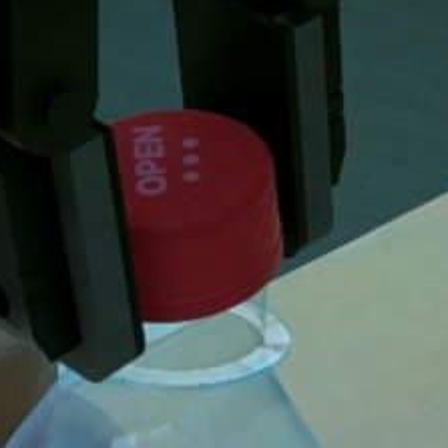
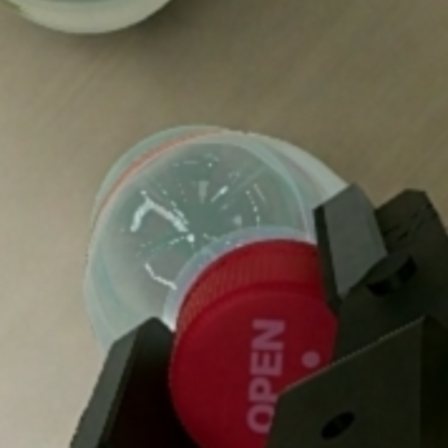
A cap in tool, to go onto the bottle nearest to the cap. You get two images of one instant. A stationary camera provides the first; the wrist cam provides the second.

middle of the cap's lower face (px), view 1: (175, 255)
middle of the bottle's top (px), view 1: (173, 328)
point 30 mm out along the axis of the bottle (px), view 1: (183, 121)
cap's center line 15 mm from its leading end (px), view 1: (164, 164)
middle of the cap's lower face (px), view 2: (279, 337)
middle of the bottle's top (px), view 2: (268, 333)
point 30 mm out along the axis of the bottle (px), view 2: (306, 386)
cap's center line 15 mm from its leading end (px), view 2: (279, 388)
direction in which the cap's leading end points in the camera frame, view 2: [0.02, -0.46, 0.89]
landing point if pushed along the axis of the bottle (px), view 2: (268, 323)
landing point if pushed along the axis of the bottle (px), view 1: (172, 323)
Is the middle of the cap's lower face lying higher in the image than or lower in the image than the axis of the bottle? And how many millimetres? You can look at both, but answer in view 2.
higher, 2 mm
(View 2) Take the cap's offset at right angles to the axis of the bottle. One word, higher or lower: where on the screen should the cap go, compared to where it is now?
lower
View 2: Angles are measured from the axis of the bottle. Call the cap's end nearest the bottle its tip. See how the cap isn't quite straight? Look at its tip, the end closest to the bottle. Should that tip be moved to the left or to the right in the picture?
Left
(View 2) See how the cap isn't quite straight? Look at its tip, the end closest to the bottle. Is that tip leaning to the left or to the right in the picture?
Right
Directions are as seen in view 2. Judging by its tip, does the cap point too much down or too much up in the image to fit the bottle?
up
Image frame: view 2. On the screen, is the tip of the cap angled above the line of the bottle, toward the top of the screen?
Yes
